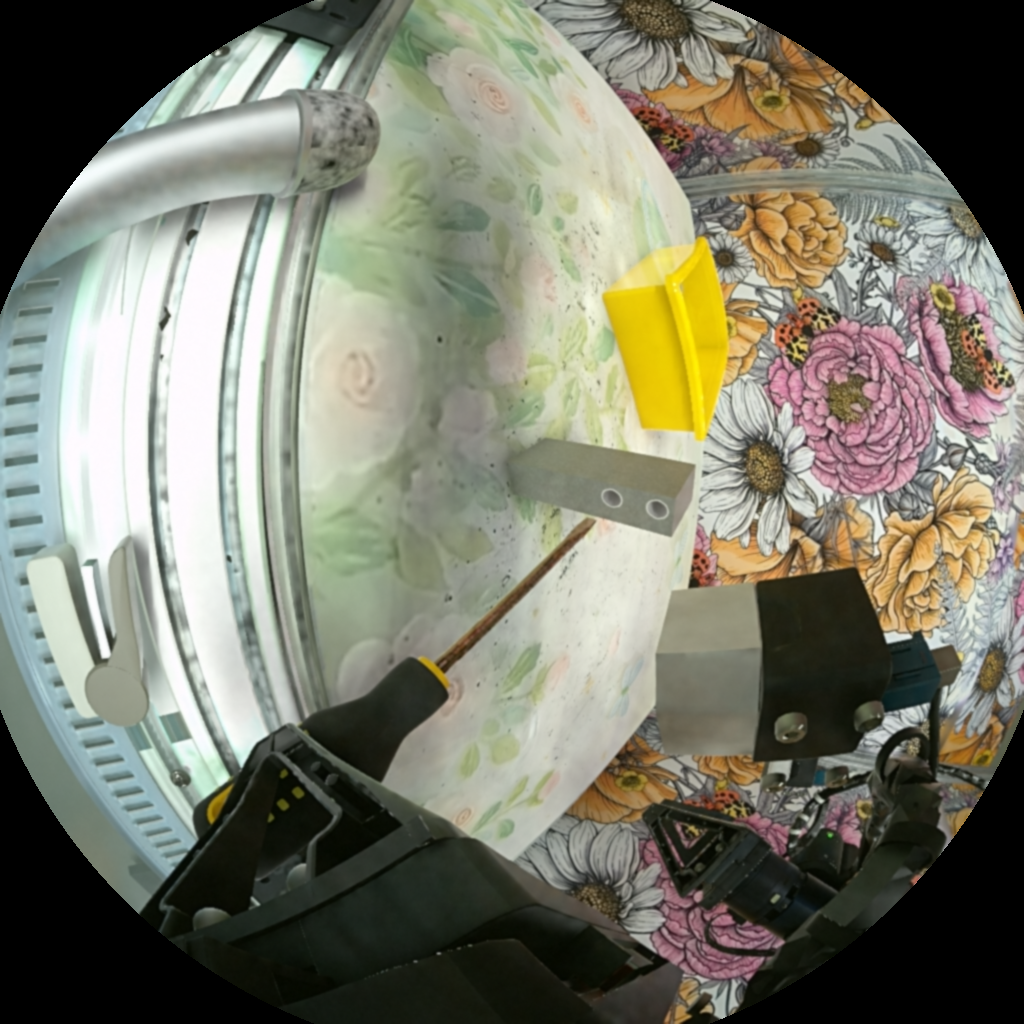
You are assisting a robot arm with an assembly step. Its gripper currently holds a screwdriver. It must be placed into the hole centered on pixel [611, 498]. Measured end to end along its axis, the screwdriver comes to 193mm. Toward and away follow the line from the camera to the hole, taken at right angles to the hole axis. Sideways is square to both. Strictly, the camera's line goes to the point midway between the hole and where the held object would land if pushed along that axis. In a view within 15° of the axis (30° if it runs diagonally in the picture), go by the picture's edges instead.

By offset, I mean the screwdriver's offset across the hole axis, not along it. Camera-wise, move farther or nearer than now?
Farther
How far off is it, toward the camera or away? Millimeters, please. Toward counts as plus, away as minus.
+9.4 mm
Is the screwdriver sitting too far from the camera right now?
No
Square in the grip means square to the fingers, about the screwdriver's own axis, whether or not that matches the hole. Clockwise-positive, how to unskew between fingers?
-18°
